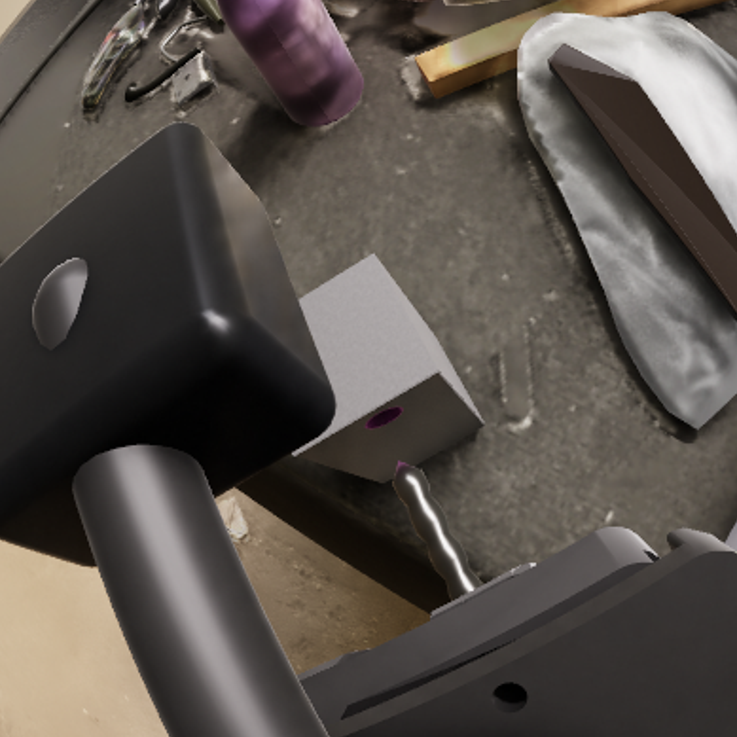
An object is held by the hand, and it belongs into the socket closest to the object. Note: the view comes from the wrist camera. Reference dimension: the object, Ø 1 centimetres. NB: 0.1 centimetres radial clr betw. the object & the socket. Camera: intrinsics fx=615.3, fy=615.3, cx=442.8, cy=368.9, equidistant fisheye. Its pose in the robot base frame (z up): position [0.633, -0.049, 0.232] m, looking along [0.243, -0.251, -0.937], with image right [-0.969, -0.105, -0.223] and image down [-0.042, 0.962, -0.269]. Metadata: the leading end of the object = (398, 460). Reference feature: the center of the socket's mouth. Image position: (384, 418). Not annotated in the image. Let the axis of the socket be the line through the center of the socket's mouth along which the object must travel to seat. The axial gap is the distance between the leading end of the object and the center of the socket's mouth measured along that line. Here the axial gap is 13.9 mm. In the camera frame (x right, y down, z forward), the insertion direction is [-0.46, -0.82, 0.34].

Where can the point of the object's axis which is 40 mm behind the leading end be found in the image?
(461, 581)

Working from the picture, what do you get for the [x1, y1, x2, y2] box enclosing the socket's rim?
[366, 407, 401, 428]

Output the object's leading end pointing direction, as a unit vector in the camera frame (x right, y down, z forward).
[-0.46, -0.81, 0.36]

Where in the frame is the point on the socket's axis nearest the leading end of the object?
(404, 457)

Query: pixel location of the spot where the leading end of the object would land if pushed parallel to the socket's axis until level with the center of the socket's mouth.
(378, 420)

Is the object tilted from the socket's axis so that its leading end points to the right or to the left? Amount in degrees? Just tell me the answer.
0.0°

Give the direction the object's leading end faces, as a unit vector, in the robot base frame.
[0.56, -0.83, -0.02]

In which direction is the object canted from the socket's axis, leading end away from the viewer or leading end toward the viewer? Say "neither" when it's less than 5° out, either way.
neither

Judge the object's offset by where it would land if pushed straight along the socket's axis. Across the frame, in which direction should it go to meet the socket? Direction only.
right

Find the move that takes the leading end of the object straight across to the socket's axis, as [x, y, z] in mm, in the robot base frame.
[-1.5, -1.0, -0.3]
